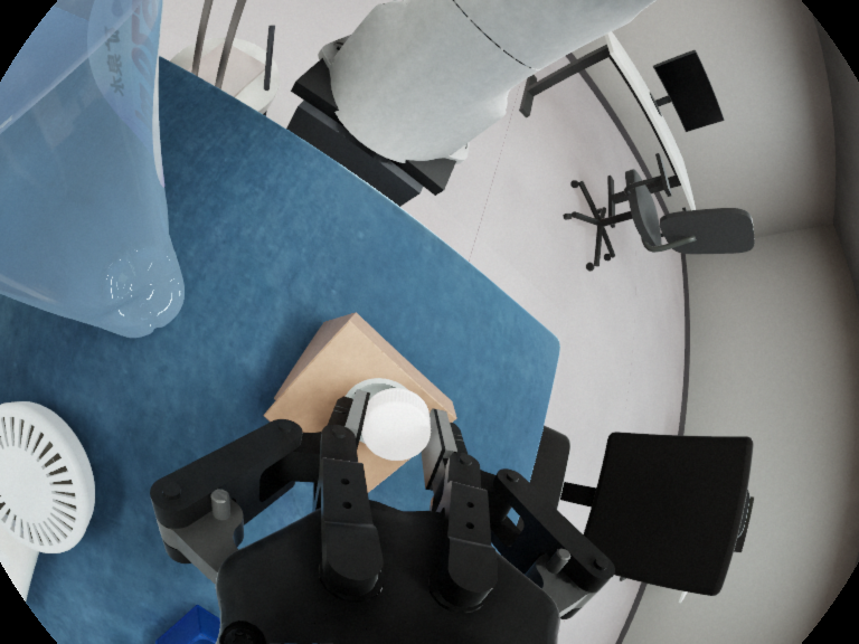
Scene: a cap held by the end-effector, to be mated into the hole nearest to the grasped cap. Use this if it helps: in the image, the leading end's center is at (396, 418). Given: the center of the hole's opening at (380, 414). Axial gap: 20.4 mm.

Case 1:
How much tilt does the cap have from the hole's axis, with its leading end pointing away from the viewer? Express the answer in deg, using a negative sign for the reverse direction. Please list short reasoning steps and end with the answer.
If it were straight, the cap would be seen about 28° from end-on
It's seen about 27° from end-on
Its tail end leans 28 - 27 = 1° toward the viewer, so its leading end points away from the viewer
Answer: 1
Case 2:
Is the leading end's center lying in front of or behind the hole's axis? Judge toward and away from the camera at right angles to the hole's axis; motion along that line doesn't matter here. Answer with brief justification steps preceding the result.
Leading end at (396, 418), hole at (380, 414)
Gap along the axis ≈ 20.4 mm
Pushed straight in, it lands at (397, 400)
Its miss has a component of 15.9 px toward the viewer
Scale that way ≈ 1.64 px/mm
Offset = 15.9 / 1.64 = 9.7 mm
Answer: In front
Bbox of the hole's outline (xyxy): [346, 383, 414, 443]
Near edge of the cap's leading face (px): (400, 388)
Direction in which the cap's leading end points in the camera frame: [-0.08, -0.19, 0.98]
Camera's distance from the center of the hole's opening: 18.9 cm
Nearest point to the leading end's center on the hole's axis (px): (376, 433)
